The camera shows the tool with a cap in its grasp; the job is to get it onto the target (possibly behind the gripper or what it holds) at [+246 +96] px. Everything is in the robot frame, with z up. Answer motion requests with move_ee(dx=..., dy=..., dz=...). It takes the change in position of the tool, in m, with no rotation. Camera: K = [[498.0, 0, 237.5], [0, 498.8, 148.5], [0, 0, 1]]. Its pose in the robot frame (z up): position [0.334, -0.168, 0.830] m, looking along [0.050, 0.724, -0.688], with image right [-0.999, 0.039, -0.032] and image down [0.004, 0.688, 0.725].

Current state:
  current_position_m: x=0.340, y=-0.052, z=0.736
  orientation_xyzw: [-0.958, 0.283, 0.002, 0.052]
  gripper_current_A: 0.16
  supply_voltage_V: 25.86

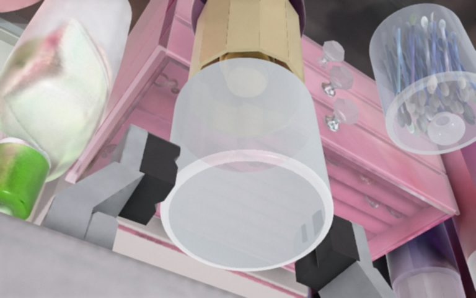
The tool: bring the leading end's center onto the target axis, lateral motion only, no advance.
move_ee(dx=-0.001, dy=0.000, dz=0.000)
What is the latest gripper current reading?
0.16 A
